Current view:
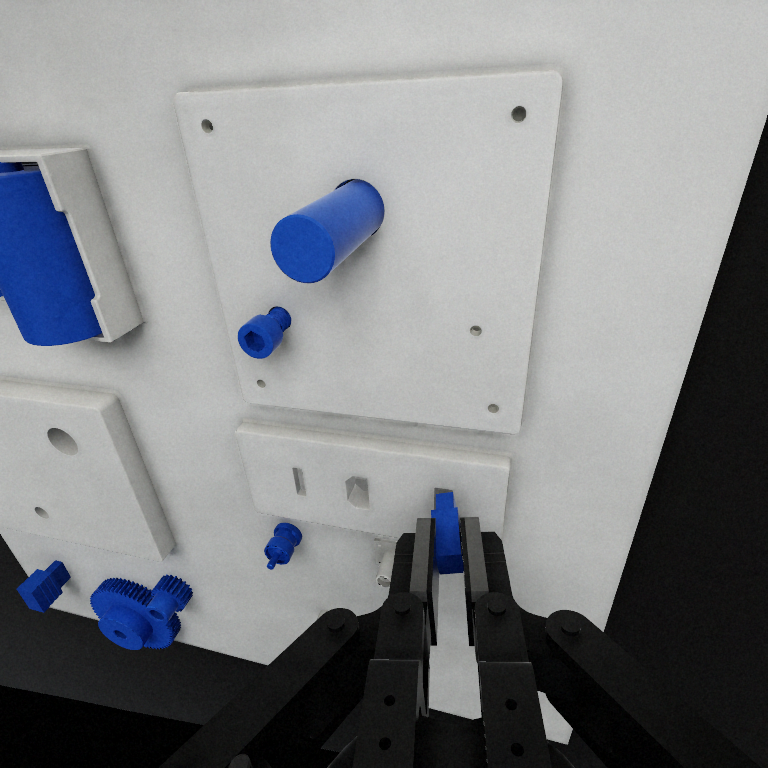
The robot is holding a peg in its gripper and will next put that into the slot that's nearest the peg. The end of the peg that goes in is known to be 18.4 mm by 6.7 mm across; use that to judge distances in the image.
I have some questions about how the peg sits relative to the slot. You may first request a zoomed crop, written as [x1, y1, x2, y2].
[360, 410, 520, 570]
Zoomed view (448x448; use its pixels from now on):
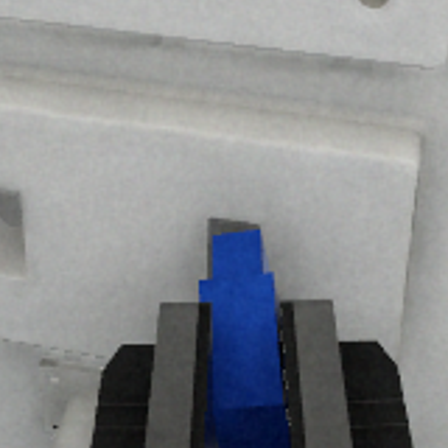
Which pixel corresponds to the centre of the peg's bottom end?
(247, 279)
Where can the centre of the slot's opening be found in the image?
(232, 270)
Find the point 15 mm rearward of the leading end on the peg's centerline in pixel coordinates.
(250, 364)
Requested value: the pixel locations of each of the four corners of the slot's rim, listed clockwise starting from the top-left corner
(207, 217), (260, 224), (256, 321), (206, 312)
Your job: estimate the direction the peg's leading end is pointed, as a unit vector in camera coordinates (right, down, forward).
[0.09, -0.52, 0.85]
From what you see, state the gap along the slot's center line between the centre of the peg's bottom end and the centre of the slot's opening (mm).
7
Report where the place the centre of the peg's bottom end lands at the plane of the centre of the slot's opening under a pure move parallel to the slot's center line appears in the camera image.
(255, 244)
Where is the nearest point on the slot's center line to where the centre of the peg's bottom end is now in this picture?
(224, 306)
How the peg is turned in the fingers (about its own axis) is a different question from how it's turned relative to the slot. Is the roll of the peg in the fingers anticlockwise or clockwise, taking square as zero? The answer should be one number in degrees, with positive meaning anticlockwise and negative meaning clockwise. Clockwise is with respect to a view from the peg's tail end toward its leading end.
7
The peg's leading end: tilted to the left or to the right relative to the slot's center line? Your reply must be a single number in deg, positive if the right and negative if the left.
-10
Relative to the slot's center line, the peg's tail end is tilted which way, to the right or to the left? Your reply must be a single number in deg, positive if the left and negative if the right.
-10
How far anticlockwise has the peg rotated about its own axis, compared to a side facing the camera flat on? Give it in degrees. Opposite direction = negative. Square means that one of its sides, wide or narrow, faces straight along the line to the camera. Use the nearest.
8
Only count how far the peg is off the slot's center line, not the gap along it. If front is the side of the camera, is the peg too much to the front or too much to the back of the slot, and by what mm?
Too much to the front, 6 mm.
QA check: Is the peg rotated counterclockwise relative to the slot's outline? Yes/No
Yes
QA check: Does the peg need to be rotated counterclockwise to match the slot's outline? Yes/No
No
